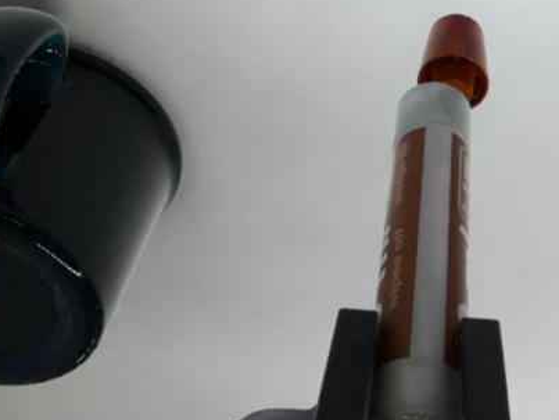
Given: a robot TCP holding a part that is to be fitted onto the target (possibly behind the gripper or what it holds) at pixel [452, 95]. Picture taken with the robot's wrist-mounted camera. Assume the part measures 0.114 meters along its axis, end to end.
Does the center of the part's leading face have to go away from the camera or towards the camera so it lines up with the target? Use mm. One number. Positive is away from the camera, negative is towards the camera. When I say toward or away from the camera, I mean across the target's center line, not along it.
3.3
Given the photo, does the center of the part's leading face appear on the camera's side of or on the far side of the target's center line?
Camera's side
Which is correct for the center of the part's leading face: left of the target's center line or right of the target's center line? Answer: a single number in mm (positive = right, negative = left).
-4.1
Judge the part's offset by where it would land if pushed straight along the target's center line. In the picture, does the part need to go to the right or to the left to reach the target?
It needs to go to the right.
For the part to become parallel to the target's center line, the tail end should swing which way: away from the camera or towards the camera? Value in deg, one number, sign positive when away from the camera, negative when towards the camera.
0
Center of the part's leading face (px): (434, 112)
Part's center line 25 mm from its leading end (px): (429, 179)
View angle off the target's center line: 34°
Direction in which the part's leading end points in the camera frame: [0.04, -0.61, 0.79]
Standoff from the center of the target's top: 12.3 mm
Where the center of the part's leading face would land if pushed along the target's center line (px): (436, 83)
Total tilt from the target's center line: 1°
